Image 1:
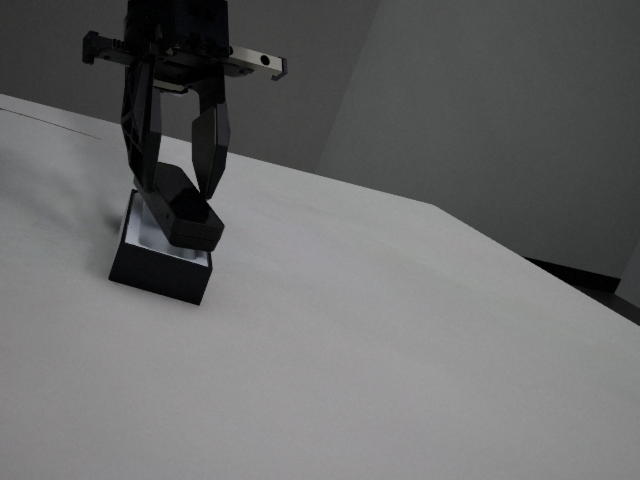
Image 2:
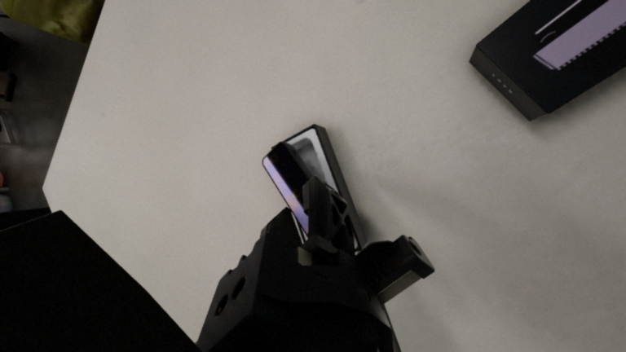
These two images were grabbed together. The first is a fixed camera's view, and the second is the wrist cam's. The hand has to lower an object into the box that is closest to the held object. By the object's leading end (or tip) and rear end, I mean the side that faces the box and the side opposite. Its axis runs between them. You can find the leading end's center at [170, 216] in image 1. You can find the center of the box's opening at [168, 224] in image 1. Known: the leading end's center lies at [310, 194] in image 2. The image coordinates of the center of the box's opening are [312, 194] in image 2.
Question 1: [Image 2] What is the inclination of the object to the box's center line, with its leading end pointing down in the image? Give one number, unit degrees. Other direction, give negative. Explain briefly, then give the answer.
Leading end at [310, 194]
10 mm back along its center line: [303, 195]
If it were straight, that would be at [303, 195]
The difference has a component of 0.9 px up in the image
At about 1.34 px/mm, that's 0.9 / 1.34 = 0.7 mm
Its rear end leans asin(0.7 / 10) = 4° that way, so its leading end points down in the image
So: 4

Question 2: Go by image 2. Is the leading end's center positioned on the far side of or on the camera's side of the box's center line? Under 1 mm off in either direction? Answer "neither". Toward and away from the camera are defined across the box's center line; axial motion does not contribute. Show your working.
Image 2: leading end at [310, 194], box at [312, 194]
Image 1: leading end at [170, 216], box at [168, 224]
Let g be the gap along the axis, d the offset away from image 2's camera, and s the offset downward in image 2
s ≈ -0.4 mm
In image 2 it looks 1.9 mm out along the axis: 0.46 g + 0.89 d = 1.9
In image 1 it looks 4.9 mm out along the axis: 0.96 g - 0.01 d + 0.28 s = 4.9
Solving: g = 5.2 mm, d = -0.6 mm
So: neither

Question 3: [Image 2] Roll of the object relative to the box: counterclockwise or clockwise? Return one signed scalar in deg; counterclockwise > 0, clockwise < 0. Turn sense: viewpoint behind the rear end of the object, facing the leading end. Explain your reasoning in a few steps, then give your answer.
Across its leading end, its midline runs from [282, 153] to [341, 241]
Matched to the box, that would run from [294, 145] to [327, 248]
So it's rolled about 18° counterclockwise
So: 18
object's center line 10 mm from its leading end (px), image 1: [176, 199]
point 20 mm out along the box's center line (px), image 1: [180, 191]
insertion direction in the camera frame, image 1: [-0.35, 0.91, 0.23]
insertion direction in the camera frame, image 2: [0.44, -0.04, 0.90]
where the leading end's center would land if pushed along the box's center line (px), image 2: [312, 193]
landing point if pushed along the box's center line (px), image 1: [167, 224]
